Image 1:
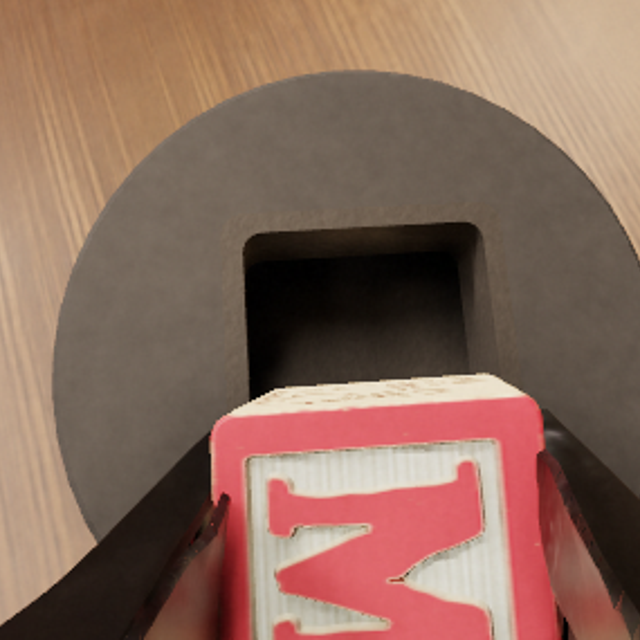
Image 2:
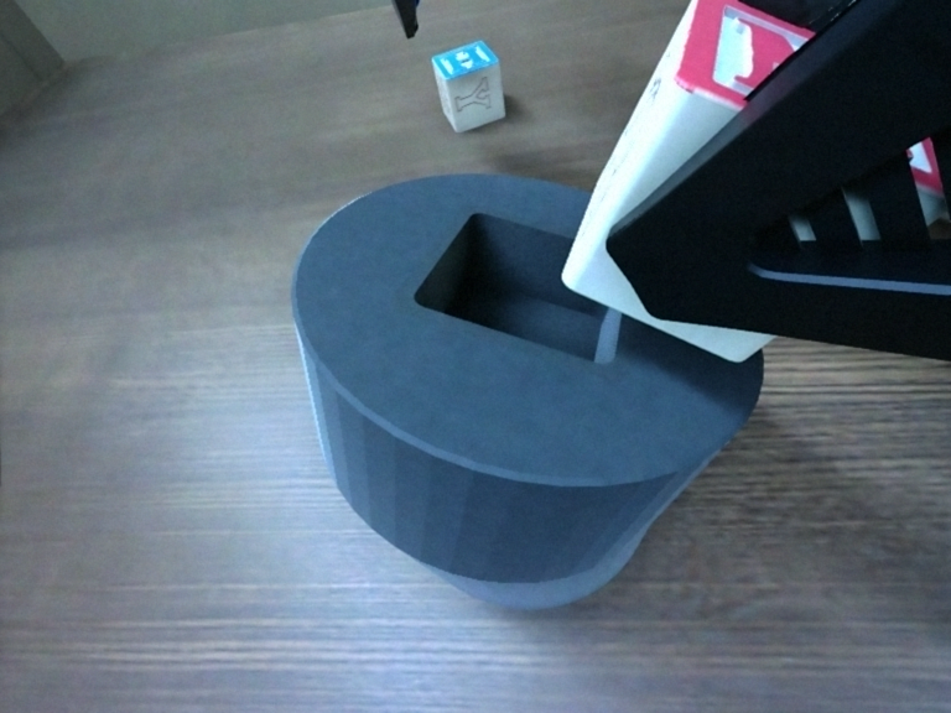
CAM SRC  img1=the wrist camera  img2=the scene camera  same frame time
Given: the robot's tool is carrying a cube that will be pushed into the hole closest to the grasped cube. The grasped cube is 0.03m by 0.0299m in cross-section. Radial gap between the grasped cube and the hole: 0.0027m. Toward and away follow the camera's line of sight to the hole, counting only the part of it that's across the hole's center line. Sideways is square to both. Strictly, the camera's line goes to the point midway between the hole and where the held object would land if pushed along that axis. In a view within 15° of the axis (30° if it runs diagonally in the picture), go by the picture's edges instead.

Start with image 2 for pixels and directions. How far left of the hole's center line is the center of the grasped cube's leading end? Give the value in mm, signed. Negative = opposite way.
-20.6

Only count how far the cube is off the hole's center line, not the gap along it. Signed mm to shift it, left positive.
20.6 mm
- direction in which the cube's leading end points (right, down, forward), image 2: [-0.21, 0.52, 0.83]
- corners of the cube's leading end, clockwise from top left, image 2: [599, 178], [748, 243], [743, 368], [557, 285]
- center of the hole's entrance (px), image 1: [374, 347]
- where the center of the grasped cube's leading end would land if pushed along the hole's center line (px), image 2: [638, 312]
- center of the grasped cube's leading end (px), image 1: [390, 506]
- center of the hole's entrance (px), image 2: [532, 276]
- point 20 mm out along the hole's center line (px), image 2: [559, 174]

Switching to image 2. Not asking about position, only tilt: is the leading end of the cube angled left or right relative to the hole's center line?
left

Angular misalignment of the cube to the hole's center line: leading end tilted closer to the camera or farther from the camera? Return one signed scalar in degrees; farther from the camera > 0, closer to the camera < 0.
9

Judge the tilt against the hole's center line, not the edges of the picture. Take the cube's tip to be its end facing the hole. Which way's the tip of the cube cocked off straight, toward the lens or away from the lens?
Away
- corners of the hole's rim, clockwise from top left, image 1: [241, 233], [481, 220], [512, 466], [253, 493]
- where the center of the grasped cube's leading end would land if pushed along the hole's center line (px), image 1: [379, 503]
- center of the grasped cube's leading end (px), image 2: [663, 262]
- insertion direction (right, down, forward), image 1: [-0.15, 0.31, 0.94]
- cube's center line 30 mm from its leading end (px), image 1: [385, 577]

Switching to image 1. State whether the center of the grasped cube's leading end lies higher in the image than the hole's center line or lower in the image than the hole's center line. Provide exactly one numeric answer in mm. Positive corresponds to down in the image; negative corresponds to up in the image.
20.6

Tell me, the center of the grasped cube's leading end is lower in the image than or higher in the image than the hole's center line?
lower
